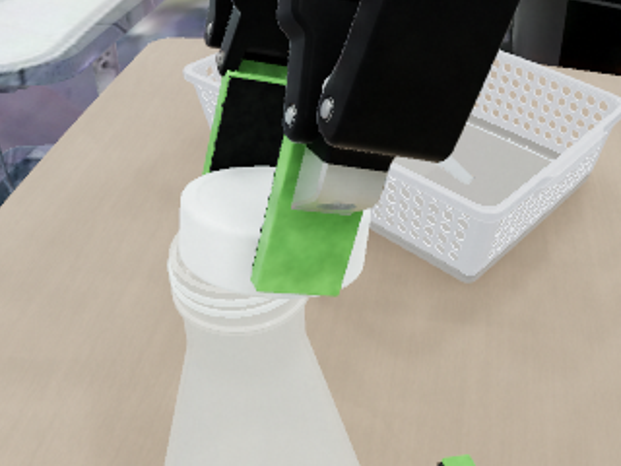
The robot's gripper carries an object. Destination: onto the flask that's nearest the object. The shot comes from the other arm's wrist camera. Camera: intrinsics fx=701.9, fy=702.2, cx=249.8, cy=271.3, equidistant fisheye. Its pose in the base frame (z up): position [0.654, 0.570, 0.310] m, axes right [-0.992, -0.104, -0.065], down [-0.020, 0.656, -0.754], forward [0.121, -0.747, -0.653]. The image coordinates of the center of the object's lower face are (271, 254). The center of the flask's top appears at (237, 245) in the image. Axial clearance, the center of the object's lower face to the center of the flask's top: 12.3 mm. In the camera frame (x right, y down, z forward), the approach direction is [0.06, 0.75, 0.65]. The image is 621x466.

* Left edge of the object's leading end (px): (179, 250)
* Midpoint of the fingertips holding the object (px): (259, 247)
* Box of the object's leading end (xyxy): [179, 217, 362, 301]
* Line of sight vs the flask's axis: 51 degrees
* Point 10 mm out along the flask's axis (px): (235, 221)
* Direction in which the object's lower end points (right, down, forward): [-0.06, 0.88, 0.47]
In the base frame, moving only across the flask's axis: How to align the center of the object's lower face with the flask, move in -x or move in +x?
+x
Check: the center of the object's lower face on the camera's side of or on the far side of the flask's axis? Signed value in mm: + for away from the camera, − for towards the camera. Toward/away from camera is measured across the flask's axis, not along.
-21
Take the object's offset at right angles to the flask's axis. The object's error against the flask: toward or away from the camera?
Toward
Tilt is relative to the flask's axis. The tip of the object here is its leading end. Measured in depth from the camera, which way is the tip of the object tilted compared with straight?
Toward the camera
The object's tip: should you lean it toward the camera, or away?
away
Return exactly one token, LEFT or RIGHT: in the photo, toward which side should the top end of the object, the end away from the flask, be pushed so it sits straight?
LEFT
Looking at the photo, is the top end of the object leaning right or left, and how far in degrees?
Right, 8°
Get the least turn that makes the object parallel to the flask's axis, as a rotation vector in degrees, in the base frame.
[-14, 6, 0]
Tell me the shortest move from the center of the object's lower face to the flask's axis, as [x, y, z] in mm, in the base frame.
[13.2, -19.0, 0.0]
